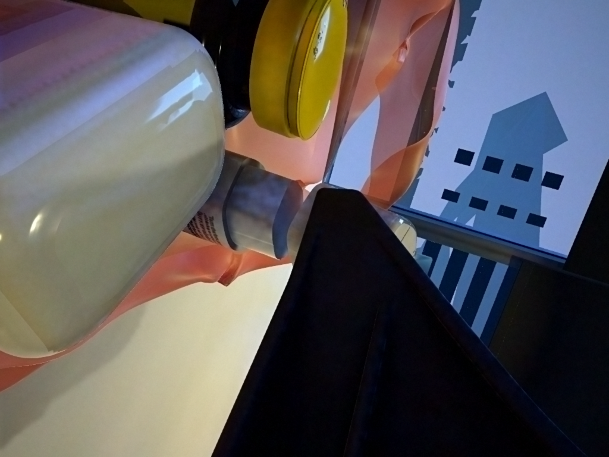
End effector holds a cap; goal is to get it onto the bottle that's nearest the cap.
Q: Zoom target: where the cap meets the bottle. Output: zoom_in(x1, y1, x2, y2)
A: zoom_in(180, 130, 350, 300)
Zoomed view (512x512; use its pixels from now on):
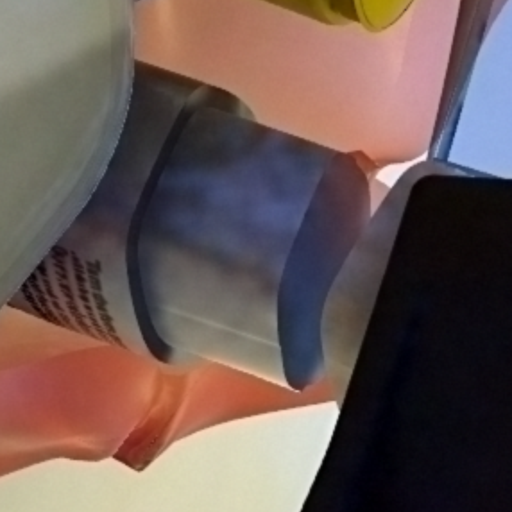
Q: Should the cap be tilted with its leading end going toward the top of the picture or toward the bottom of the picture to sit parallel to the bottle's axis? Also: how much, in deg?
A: 6° down
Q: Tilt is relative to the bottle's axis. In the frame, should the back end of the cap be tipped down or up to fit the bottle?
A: up
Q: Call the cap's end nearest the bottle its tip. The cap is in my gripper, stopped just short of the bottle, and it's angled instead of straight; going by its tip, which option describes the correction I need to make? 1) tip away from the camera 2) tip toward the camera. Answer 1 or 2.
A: 2
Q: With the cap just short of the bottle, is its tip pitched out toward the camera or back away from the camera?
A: Back away from the camera
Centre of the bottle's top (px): (328, 279)
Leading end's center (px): (428, 319)
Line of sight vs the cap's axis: 66°
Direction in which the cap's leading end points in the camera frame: [-0.80, -0.39, 0.46]
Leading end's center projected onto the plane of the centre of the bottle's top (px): (323, 283)
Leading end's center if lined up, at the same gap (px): (432, 315)
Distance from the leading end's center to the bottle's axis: 2.1 mm
